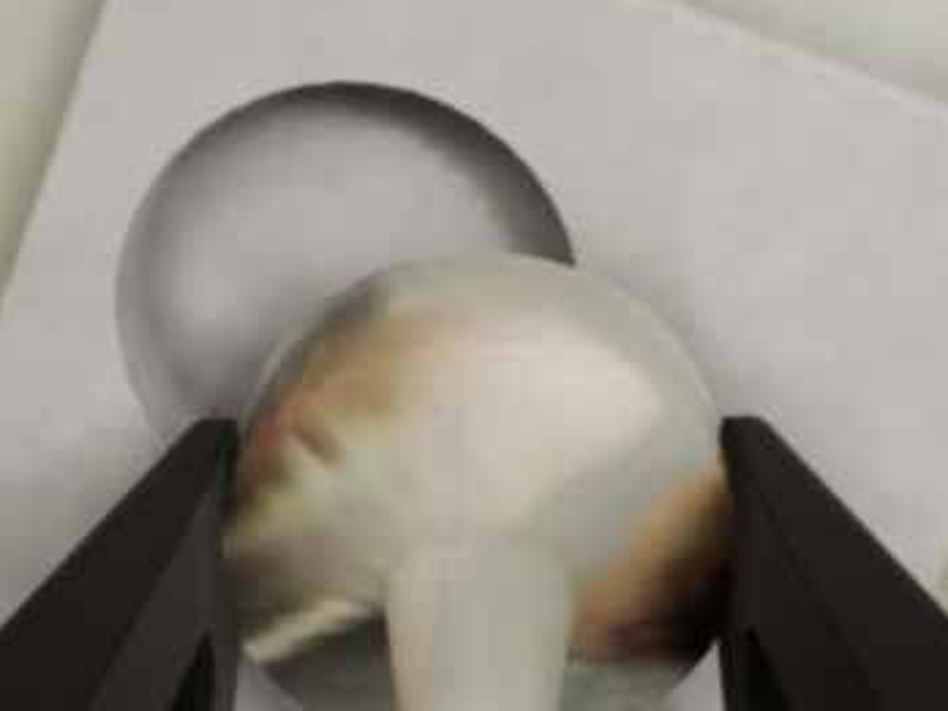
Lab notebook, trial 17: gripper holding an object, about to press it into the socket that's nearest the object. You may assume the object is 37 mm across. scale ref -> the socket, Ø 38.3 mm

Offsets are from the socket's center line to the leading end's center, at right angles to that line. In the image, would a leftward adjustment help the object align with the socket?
Yes
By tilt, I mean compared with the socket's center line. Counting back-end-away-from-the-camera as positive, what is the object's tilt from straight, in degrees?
14 degrees
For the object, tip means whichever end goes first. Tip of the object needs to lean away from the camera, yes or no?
Yes
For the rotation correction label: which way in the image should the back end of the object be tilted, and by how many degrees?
Left, 3°
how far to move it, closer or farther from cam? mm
closer, 7 mm
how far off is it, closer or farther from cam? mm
farther, 7 mm
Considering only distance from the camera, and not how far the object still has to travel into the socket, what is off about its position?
It is too far from the camera
